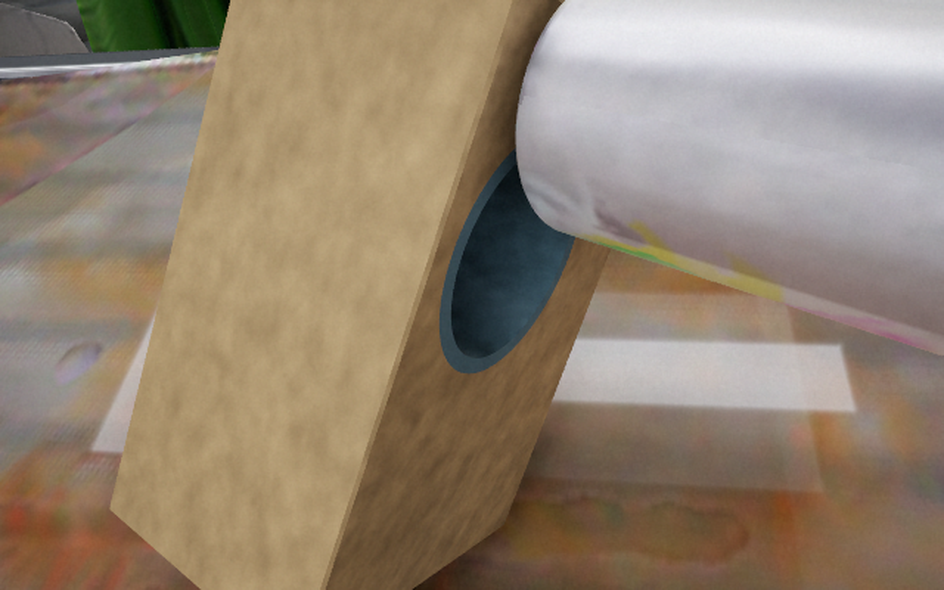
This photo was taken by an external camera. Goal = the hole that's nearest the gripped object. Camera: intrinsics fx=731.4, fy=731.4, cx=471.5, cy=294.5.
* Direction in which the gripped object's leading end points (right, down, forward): [-0.72, -0.31, 0.63]
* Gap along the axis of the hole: 6.5 mm
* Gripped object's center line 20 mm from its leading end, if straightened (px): (709, 147)
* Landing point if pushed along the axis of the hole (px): (560, 100)

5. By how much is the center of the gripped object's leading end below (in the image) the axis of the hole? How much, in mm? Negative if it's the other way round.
-27.6

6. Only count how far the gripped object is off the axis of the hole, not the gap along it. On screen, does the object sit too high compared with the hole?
Yes
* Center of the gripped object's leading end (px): (594, 110)
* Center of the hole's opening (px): (519, 255)

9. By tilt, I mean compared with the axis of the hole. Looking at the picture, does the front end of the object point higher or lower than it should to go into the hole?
lower

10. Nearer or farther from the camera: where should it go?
farther

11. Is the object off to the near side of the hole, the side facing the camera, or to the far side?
near
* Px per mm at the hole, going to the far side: 2.3
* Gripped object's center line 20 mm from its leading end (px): (705, 131)

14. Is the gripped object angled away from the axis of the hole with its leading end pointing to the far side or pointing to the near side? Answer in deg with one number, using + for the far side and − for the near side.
12
